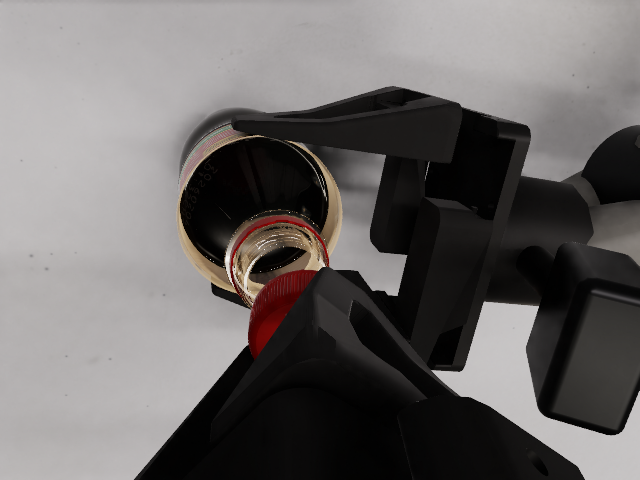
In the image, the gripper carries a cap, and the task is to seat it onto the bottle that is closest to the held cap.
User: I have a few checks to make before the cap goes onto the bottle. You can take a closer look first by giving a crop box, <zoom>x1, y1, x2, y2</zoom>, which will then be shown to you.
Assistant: <zoom>190, 200, 390, 400</zoom>
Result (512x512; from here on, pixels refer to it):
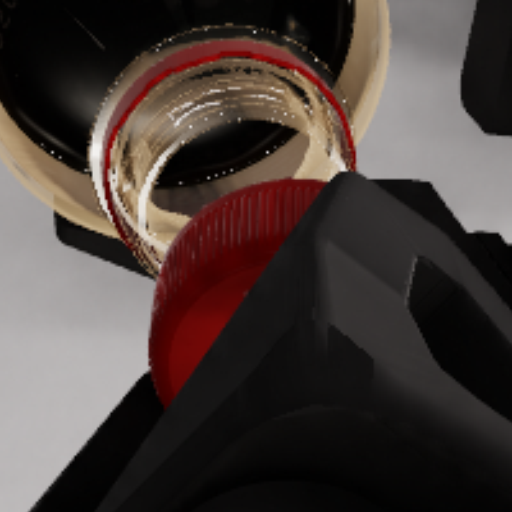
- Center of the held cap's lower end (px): [296, 297]
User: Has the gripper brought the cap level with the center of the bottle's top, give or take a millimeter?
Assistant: No
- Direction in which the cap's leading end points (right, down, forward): [-0.02, -0.44, 0.90]
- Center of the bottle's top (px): [246, 212]
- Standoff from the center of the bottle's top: 9.7 mm
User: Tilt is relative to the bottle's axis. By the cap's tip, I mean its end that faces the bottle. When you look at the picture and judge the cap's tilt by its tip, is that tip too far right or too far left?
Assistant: The tip is too far right.
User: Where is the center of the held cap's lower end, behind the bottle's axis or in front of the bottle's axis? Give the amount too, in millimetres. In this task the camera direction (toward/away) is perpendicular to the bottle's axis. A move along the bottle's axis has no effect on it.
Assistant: Behind, 6.7 mm
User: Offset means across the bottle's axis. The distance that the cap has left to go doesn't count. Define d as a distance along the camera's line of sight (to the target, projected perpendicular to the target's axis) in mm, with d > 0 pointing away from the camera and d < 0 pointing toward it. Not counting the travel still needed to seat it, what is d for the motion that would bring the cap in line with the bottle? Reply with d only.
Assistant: -6.7
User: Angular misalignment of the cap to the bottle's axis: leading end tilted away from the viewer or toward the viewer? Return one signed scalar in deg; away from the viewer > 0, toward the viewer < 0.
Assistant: -2
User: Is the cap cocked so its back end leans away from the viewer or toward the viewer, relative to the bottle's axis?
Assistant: Away
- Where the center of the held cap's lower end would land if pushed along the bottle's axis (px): [280, 257]
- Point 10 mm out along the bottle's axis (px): [261, 252]
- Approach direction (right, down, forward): [-0.21, -0.35, 0.91]
